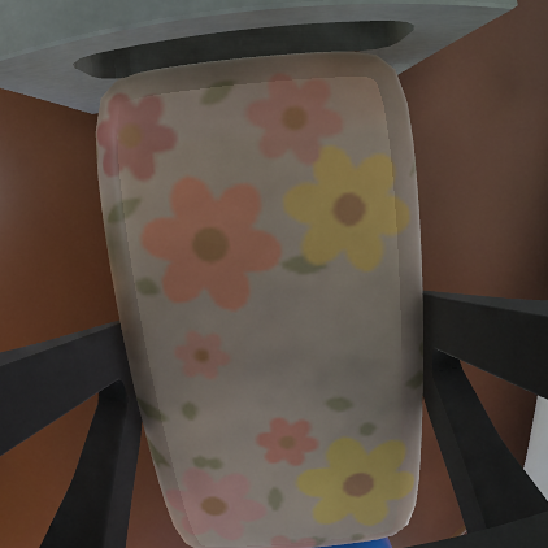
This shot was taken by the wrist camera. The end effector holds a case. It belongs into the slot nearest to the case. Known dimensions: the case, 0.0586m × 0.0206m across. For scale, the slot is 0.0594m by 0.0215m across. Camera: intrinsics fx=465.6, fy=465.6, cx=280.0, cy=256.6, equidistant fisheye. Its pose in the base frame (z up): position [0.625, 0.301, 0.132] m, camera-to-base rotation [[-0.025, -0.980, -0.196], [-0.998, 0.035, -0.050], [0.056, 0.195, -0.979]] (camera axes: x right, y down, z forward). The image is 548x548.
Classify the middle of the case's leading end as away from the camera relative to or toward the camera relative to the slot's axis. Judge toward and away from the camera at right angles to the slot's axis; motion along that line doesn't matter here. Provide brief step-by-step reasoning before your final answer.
Leading end at (244, 62), slot at (244, 46)
Gap along the axis ≈ 1.6 mm
Pushed straight in, it lands at (243, 54)
Its miss has a component of 7.8 px away from the camera
Scale that way ≈ 1.3 px/mm
Offset = 7.8 / 1.3 = 6.0 mm
So: away
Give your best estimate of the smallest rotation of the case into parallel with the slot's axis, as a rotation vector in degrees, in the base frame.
[0, -1, 1]
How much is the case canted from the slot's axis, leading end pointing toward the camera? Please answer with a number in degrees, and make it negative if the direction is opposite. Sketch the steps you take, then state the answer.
Leading end at (244, 62)
50 mm back along its center line: (271, 318)
If it were straight, that would be at (274, 316)
The difference has a component of 1.0 px toward the camera
At about 1.62 px/mm, that's 1.0 / 1.62 = 0.6 mm
Its tail end leans asin(0.6 / 50) = 1° that way, so its leading end points away from the camera
So: -1
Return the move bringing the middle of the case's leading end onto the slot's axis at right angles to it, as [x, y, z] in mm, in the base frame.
[0.0, -0.2, 6.0]
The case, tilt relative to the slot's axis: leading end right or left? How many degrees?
right, 1°
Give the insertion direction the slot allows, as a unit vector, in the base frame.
[1.00, 0.09, 0.00]
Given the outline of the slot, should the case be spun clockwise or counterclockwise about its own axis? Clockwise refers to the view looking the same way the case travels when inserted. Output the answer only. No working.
clockwise
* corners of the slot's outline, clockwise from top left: (61, 61), (425, 20), (389, 49), (101, 82)
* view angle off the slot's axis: 75°
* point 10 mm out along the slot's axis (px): (250, 100)
